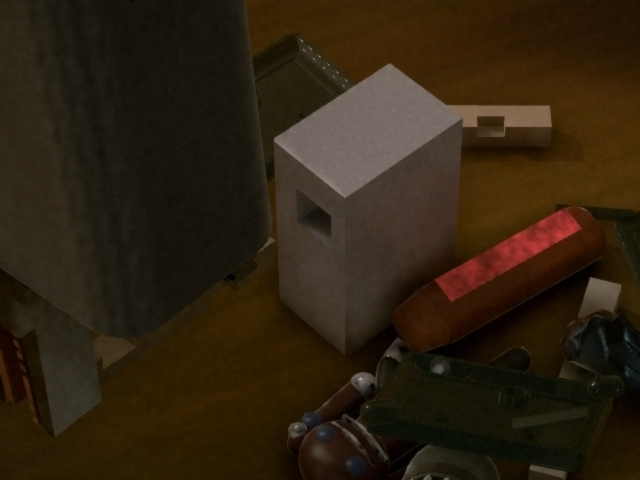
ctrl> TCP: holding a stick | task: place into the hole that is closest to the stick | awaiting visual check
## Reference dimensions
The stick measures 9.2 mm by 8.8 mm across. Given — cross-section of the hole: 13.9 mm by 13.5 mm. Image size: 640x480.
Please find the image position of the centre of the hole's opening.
(313, 218)
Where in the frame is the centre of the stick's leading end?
(261, 244)
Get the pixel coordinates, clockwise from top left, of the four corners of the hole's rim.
(296, 187), (331, 216), (331, 249), (297, 221)
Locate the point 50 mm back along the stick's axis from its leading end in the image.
(125, 336)
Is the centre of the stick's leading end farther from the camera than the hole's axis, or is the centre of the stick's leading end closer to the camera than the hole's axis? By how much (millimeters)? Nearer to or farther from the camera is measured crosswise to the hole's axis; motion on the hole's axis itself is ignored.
closer, 6 mm
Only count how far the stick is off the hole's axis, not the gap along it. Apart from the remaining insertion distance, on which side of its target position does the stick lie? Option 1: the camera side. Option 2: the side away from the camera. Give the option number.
1
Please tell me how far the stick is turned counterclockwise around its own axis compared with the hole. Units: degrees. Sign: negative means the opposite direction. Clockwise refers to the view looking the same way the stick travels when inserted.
+2.4
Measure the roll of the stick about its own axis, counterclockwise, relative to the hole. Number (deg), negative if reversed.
+2.4
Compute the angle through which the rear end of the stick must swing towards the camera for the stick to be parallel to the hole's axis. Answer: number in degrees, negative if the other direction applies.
-10.8
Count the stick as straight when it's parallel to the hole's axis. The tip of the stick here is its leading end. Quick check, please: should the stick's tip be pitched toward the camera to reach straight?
Yes
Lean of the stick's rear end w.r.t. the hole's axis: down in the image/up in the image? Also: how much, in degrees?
up, 0.1°
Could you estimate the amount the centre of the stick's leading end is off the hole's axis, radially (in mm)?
7 mm
